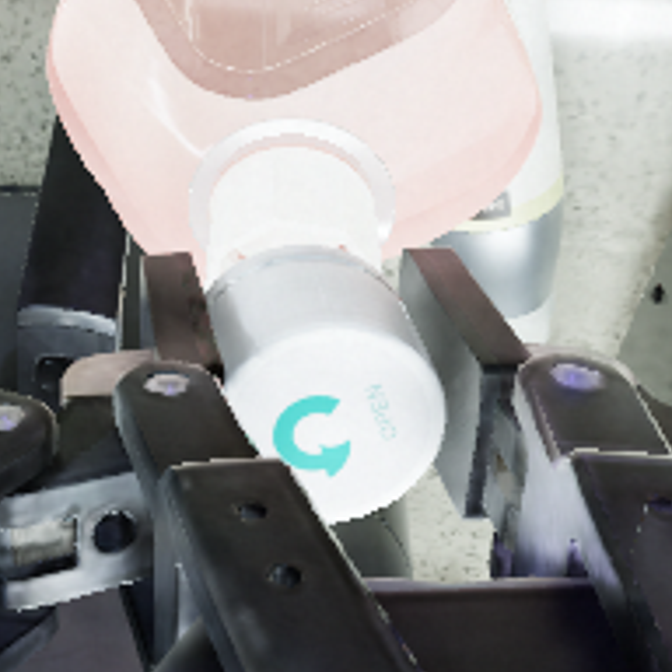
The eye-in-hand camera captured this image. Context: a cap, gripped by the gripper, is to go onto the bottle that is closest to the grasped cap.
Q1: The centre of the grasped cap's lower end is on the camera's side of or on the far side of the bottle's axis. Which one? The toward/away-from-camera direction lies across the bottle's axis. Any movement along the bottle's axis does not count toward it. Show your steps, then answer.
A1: Leading end at [295, 340], bottle at [290, 291]
Gap along the axis ≈ 7.0 mm
Pushed straight on, it lands at [295, 311]
Its miss has a component of 19.2 px away from the camera
Scale that way ≈ 5.39 px/mm
Offset = 19.2 / 5.39 = 3.6 mm
=> far side

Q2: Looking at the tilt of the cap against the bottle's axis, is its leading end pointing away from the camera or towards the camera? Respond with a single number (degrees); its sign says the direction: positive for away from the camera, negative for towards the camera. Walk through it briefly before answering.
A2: Leading end at [295, 340]
20 mm back along its center line: [323, 416]
If it were straight, that would be at [298, 437]
The difference has a component of 17.8 px towards the camera
At about 5.68 px/mm, that's 17.8 / 5.68 = 3.1 mm
Its rear end leans asin(3.1 / 20) = 9° that way, so its leading end points away from the camera
=> 9

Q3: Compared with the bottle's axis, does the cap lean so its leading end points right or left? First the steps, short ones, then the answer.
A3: Leading end at [295, 340]
20 mm back along its center line: [323, 416]
If it were straight, that would be at [298, 437]
The difference has a component of 26.1 px right
At about 7.91 px/mm, that's 26.1 / 7.91 = 3.3 mm
Its rear end leans asin(3.3 / 20) = 9° that way, so its leading end points left
=> left
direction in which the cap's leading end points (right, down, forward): [0.02, -0.44, 0.90]
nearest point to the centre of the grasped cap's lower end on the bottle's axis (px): [290, 321]
